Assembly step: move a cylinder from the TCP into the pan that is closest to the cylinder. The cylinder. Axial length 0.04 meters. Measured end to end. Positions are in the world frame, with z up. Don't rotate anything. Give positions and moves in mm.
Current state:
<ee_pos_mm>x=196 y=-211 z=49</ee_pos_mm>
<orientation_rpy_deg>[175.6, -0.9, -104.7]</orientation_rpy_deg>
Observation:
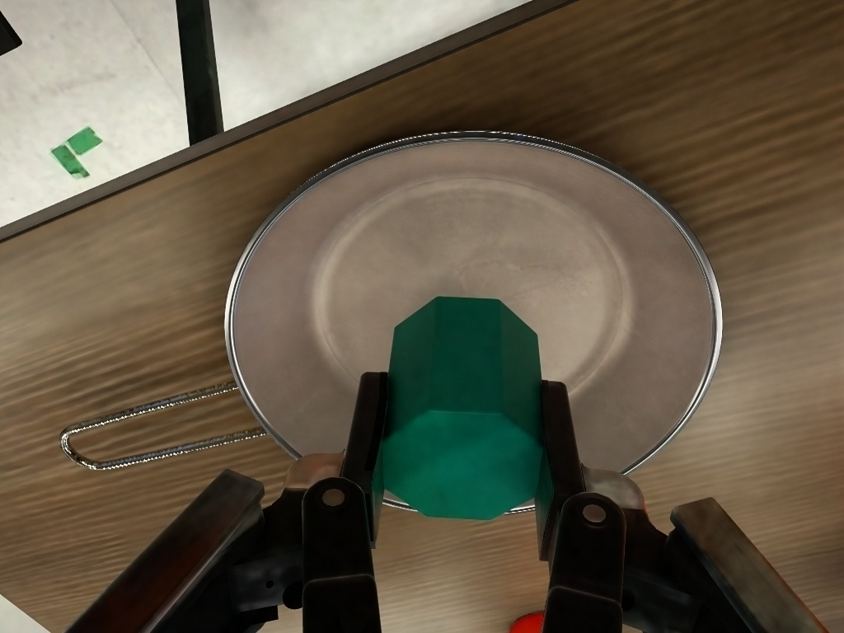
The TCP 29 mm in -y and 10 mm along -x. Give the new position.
x=186 y=-240 z=49
